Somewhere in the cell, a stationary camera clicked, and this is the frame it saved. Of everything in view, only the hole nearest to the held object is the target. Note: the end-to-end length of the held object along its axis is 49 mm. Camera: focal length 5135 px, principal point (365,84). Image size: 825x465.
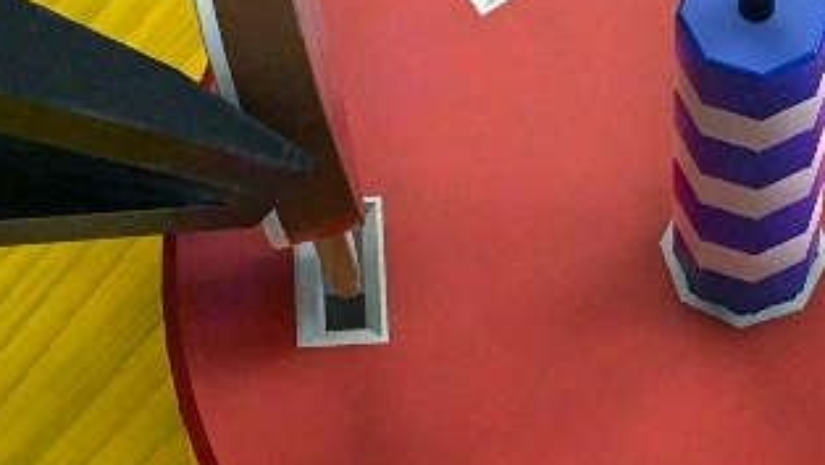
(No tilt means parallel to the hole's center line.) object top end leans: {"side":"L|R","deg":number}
{"side":"L","deg":7}

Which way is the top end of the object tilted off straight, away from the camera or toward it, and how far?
Away from the camera, 14 degrees

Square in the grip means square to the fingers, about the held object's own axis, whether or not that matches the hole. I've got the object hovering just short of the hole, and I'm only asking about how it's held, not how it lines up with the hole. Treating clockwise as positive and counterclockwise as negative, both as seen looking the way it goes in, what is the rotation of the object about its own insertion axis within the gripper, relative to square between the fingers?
-11°

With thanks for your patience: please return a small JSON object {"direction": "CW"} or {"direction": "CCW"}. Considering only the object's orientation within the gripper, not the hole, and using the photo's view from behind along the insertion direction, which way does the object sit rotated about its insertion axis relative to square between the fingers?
{"direction": "CCW"}

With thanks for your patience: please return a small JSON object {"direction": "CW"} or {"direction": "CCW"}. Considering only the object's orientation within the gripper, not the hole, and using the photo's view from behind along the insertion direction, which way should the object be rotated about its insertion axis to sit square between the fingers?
{"direction": "CW"}

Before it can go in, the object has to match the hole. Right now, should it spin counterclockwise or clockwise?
clockwise

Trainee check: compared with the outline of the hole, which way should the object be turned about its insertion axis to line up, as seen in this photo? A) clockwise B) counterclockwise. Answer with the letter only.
A

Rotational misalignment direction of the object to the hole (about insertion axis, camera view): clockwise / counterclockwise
counterclockwise
